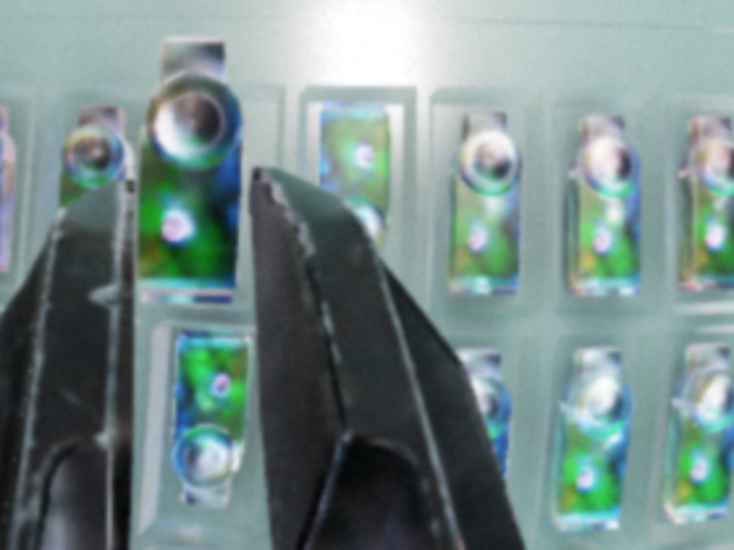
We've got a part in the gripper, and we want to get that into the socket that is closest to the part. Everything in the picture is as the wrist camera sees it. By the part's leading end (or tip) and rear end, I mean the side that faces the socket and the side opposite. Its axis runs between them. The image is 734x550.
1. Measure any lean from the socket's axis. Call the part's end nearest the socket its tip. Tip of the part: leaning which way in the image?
Left
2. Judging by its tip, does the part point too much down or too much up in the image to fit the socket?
up
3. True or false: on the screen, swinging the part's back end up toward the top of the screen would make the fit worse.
False
